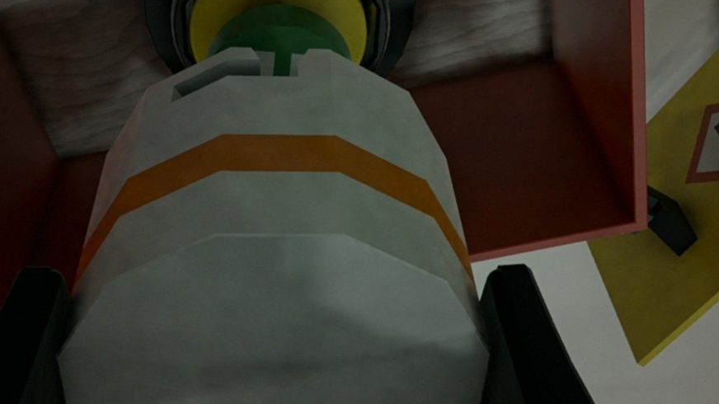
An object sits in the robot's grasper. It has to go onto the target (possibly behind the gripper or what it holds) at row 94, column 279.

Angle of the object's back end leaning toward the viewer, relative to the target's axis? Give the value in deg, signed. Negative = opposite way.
-1
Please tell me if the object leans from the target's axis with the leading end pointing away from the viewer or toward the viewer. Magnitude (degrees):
1 degree toward
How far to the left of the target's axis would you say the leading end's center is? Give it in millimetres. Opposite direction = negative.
0.4
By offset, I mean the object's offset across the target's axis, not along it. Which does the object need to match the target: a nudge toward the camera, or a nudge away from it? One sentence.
It needs a nudge toward the camera.
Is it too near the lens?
No
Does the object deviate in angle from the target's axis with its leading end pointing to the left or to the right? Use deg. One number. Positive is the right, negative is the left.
0
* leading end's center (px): (278, 191)
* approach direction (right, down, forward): [-0.07, -0.59, 0.81]
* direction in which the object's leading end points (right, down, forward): [-0.06, -0.60, 0.80]
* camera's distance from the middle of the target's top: 20.4 cm
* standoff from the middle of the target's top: 32.5 mm
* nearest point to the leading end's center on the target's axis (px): (280, 184)
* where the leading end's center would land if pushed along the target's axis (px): (277, 100)
